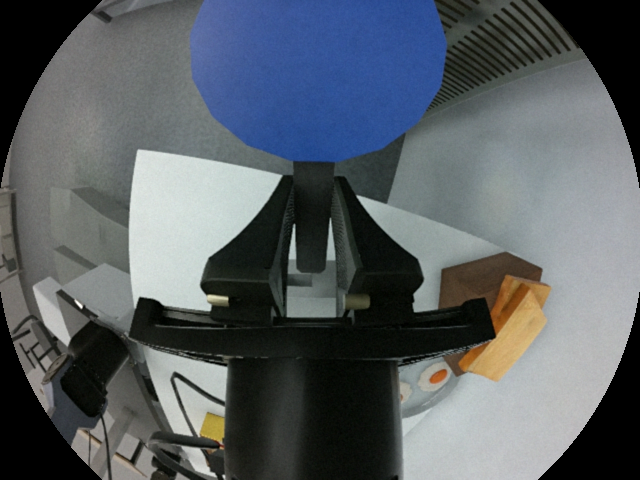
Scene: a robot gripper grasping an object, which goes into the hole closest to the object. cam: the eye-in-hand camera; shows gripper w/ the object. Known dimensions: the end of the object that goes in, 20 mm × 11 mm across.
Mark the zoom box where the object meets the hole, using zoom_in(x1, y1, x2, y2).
zoom_in(250, 200, 370, 320)
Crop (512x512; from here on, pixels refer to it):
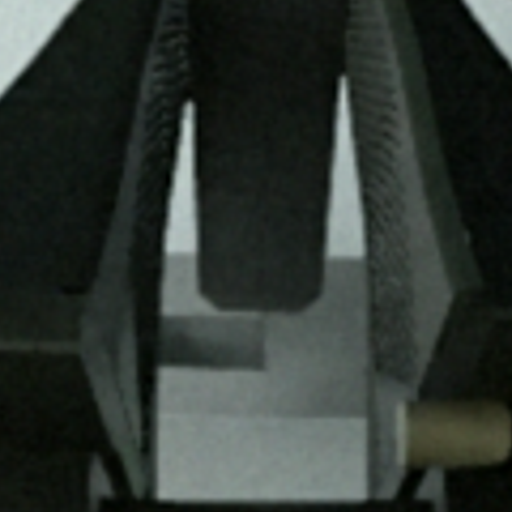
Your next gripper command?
Swing the object's rear end 4 deg toward the viewer, pivoting on its leading end. Move the object 8 mm to the left and 2 mm away from the viewer. Then slide it straight in.
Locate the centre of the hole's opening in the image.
(211, 342)
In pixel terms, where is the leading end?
(259, 302)
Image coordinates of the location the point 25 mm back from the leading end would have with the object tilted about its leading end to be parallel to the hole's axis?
(265, 201)
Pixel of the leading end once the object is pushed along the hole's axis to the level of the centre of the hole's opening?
(257, 352)
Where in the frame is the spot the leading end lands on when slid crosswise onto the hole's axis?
(211, 291)
